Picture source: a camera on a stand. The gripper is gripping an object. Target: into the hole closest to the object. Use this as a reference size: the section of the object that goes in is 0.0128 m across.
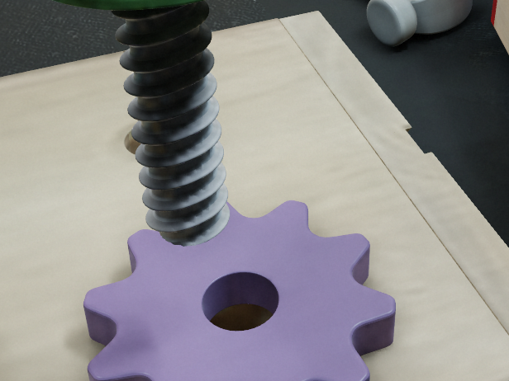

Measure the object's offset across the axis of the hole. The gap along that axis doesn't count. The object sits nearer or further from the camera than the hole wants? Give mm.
Nearer, 4.7 mm.
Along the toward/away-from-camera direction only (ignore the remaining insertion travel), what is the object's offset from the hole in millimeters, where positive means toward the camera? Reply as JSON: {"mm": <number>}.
{"mm": 4.7}
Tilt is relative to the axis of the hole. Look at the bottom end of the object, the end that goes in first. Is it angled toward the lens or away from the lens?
toward
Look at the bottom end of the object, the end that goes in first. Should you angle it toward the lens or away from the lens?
away
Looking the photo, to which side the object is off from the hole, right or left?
Left
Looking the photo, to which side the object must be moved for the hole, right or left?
Right
